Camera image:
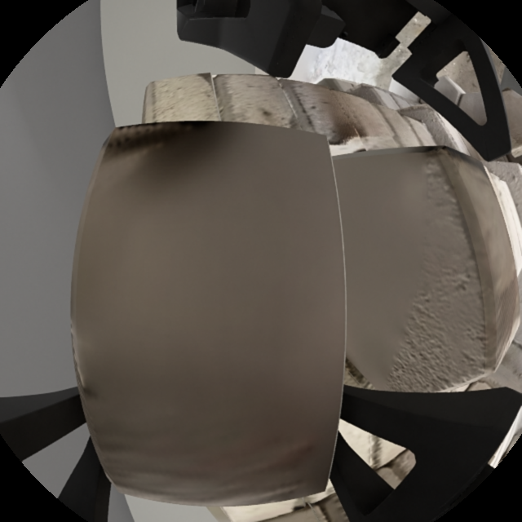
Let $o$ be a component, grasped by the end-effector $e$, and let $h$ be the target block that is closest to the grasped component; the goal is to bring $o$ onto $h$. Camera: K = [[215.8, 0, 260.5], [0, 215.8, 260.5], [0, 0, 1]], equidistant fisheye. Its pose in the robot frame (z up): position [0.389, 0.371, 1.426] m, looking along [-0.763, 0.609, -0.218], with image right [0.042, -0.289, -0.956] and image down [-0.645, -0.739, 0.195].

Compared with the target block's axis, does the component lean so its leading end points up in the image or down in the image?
down

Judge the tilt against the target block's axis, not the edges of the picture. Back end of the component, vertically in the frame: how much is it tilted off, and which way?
13°, up

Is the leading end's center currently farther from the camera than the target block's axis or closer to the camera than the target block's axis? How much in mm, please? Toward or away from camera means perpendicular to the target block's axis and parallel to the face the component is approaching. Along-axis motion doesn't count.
8.4 mm farther

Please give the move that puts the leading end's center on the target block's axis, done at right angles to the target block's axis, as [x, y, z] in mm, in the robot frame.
[6.6, -5.8, 0.0]

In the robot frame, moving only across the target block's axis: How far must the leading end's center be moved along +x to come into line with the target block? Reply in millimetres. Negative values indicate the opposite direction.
+6.6

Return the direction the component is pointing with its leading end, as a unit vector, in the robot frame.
[-0.10, -0.20, -0.97]
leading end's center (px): (269, 310)
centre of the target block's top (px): (362, 286)
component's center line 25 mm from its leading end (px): (232, 310)
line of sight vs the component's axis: 78°
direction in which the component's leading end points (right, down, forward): [0.99, 0.03, 0.17]
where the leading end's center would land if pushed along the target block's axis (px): (356, 285)
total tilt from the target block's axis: 13°
